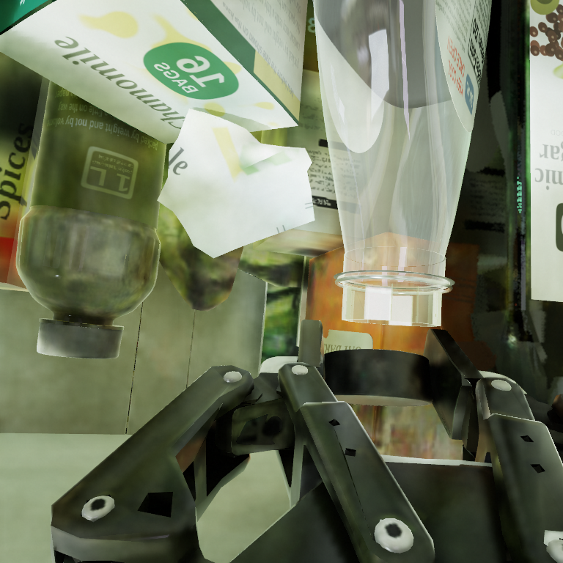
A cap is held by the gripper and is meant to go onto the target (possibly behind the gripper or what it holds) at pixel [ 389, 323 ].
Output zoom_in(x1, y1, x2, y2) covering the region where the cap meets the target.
zoom_in(290, 250, 480, 440)
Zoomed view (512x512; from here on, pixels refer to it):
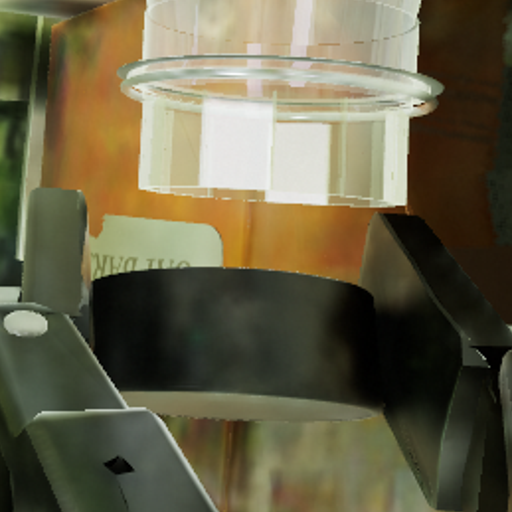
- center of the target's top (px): (268, 198)
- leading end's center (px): (225, 292)
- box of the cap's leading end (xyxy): [83, 265, 373, 314]
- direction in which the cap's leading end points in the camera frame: [0.05, -0.94, 0.33]
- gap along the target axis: 12.8 mm
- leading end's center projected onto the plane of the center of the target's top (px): (230, 198)

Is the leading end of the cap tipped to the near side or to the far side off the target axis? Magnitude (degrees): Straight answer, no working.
11° to the far side

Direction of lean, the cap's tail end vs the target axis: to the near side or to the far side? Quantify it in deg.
11° to the near side

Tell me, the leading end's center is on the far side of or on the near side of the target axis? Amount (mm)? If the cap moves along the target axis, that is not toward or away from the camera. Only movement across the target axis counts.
Unclear from this view: probably between 1.0 mm to the far side and 21.0 mm to the far side. I'd look again from closer, or from another side.

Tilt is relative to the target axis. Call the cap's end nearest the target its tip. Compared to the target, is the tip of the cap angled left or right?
Left.

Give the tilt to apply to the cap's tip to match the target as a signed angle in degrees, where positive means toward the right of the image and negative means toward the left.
+4°

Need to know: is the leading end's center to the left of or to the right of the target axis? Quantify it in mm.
4.8 mm left
